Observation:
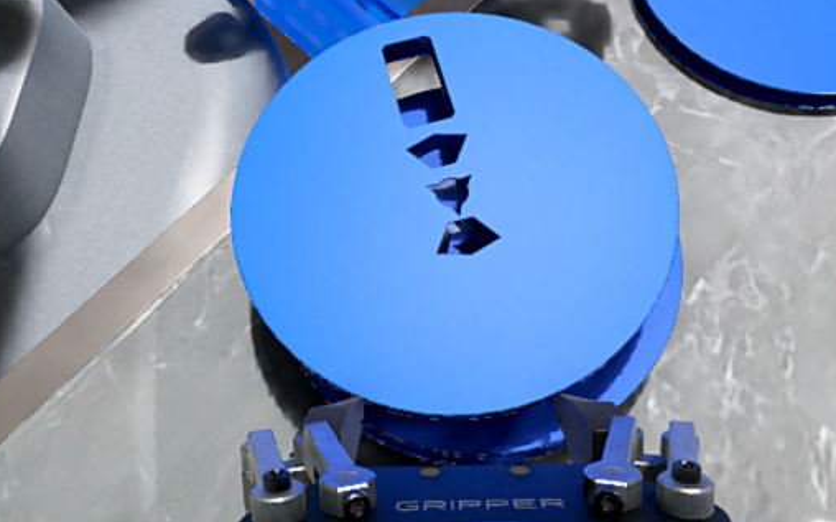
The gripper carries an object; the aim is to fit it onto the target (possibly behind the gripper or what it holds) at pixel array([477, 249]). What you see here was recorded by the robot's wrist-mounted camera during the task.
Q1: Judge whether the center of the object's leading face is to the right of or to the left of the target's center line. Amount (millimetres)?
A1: 11.3 mm left

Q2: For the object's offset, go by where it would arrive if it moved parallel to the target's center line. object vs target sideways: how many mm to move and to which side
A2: 11.3 mm, right

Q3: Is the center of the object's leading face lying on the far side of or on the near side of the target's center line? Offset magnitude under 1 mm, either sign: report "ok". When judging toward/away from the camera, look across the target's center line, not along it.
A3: far side

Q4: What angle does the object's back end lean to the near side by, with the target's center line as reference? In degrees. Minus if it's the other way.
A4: 1.5

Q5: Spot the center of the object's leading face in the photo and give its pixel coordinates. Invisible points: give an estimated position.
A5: (452, 206)

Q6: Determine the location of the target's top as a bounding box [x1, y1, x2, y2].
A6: [276, 83, 683, 455]

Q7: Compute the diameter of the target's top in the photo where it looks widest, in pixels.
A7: 408

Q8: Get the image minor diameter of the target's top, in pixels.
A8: 370

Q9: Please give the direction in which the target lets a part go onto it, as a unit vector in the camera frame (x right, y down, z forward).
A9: [0.04, 0.32, 0.95]

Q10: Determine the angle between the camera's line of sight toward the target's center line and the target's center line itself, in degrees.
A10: 25.7

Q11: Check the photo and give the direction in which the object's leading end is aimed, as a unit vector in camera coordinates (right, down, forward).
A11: [0.04, 0.29, 0.95]

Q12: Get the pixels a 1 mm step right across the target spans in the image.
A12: 2.3

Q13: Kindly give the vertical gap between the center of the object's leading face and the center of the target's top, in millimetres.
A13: 19.8

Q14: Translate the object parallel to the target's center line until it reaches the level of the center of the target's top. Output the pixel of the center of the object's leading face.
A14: (452, 228)

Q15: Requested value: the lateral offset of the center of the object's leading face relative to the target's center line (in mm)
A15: 15.1
